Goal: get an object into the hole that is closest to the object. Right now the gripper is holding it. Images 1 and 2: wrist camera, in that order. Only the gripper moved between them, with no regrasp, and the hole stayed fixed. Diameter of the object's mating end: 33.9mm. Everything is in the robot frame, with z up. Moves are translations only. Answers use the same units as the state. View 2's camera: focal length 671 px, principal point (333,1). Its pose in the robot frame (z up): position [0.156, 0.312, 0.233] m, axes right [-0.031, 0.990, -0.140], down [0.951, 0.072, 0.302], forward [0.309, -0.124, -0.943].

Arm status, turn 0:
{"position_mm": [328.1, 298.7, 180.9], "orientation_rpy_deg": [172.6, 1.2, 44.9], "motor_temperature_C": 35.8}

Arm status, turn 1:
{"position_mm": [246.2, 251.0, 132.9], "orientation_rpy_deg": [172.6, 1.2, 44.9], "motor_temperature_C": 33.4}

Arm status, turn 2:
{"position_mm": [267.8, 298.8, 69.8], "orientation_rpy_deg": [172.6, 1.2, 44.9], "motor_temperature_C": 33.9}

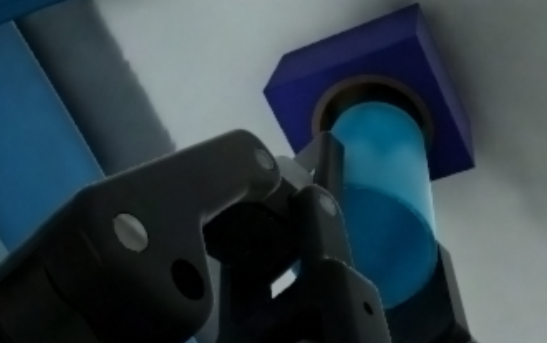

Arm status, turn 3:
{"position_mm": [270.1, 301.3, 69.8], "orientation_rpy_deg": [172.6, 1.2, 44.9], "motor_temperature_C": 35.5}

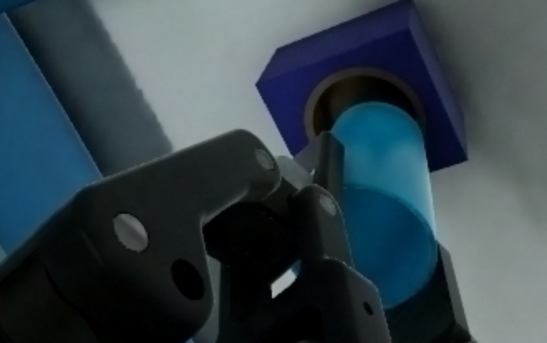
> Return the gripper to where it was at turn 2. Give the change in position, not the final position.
[-2.3, -2.5, 0.0]
